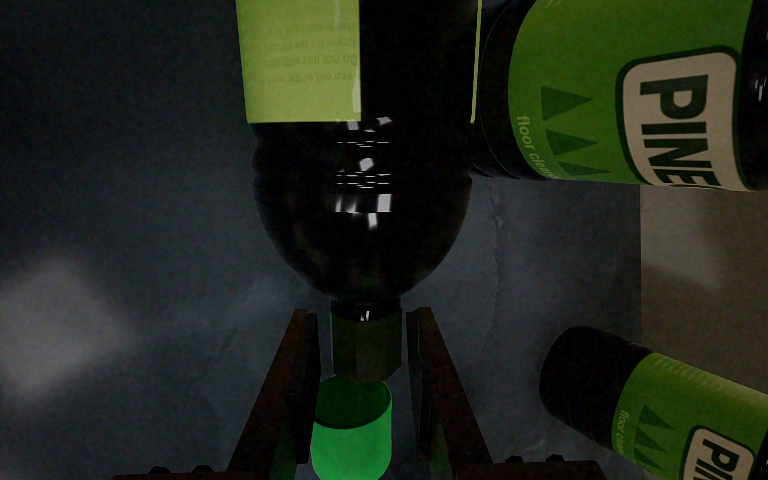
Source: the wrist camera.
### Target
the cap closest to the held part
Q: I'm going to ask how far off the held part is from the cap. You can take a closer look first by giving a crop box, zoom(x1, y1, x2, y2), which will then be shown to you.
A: zoom(210, 40, 640, 470)
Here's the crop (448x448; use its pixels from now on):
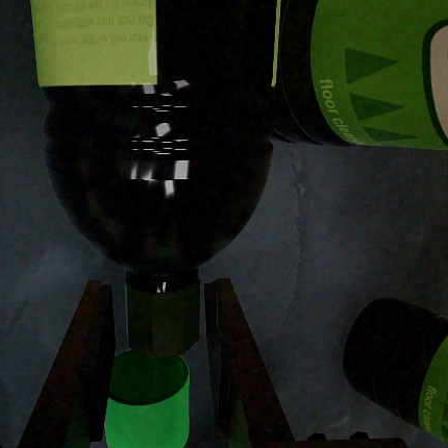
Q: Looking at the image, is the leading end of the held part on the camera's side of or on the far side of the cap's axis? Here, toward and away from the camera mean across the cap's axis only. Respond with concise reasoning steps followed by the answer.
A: Leading end at [162, 335], cap at [143, 373]
Gap along the axis ≈ 10.9 mm
Pushed straight in, it lands at [163, 364]
Its miss has a component of 7.4 px away from the camera
Scale that way ≈ 1.87 px/mm
Offset = 7.4 / 1.87 = 4.0 mm
Final answer: Far side
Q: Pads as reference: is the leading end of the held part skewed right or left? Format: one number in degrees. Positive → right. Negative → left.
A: 0
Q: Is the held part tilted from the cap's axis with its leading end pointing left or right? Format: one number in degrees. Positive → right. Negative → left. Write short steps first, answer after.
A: Leading end at [162, 335]
50 mm back along its center line: [160, 190]
If it were straight, that would be at [154, 190]
The difference has a component of 5.7 px right
At about 3.29 px/mm, that's 5.7 / 3.29 = 1.7 mm
Its rear end leans asin(1.7 / 50) = 2° that way, so its leading end points left
Final answer: -2
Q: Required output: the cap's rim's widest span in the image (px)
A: 80 px
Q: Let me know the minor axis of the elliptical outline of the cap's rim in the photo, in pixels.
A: 51 px
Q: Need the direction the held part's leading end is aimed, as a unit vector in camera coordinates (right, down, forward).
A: [0.00, 0.97, 0.26]
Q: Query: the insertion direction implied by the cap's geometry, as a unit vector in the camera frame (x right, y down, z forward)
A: [0.04, 0.96, 0.27]
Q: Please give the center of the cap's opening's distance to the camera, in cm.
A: 14.9 cm
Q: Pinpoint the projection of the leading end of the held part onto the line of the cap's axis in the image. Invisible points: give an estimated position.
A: [141, 344]
